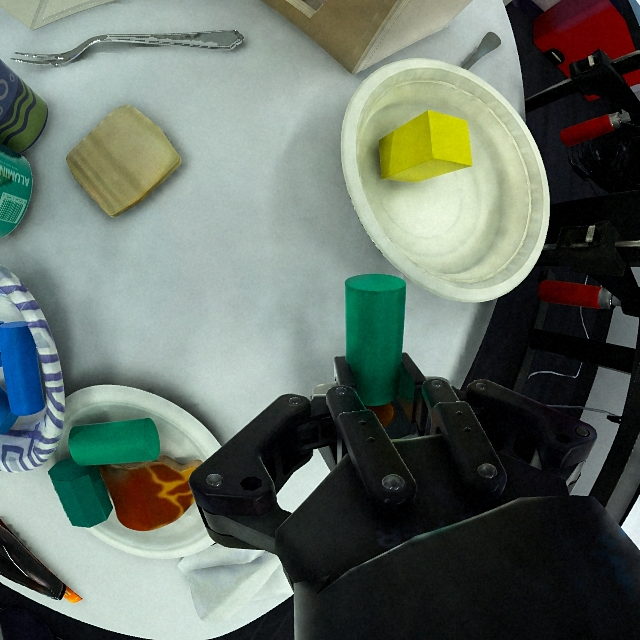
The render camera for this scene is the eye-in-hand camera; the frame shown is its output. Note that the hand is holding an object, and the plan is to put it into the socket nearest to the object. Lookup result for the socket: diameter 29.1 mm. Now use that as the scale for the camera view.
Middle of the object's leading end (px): (372, 390)
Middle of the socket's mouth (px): (365, 410)
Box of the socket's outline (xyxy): [338, 394, 393, 429]
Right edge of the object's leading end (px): (398, 391)
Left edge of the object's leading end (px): (345, 389)
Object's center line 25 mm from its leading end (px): (373, 348)
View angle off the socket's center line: 50°
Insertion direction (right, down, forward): [0.04, 0.91, 0.40]
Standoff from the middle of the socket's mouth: 7.7 mm
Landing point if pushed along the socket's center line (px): (371, 401)
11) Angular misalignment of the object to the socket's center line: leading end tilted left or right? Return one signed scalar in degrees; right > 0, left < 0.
1
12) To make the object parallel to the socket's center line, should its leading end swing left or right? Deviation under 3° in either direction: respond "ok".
ok
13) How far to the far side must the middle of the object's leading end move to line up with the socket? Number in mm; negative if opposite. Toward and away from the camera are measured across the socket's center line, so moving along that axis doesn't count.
-8.2
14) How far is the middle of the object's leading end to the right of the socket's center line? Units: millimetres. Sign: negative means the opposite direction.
2.8
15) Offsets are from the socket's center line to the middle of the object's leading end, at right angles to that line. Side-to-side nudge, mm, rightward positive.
-2.8 mm
